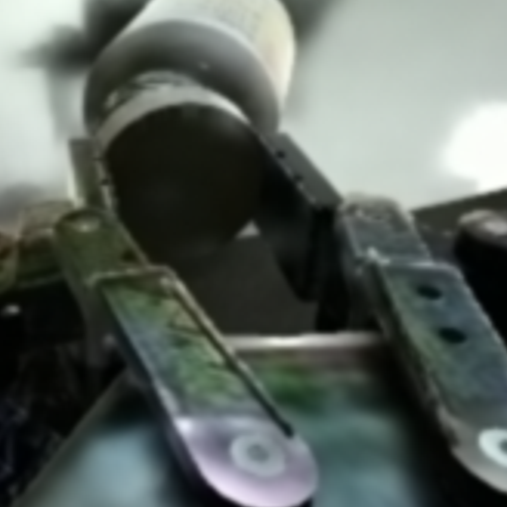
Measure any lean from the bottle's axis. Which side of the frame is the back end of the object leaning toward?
Right

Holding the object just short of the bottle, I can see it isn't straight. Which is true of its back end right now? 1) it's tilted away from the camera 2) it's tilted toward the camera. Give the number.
2

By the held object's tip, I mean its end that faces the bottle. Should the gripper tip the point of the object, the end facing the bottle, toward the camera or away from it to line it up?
Toward the camera

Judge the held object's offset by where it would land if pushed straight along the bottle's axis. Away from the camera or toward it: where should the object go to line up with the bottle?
Away from it

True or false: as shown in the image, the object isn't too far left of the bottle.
True

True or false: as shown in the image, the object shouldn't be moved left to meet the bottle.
False

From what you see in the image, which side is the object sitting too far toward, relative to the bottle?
The right
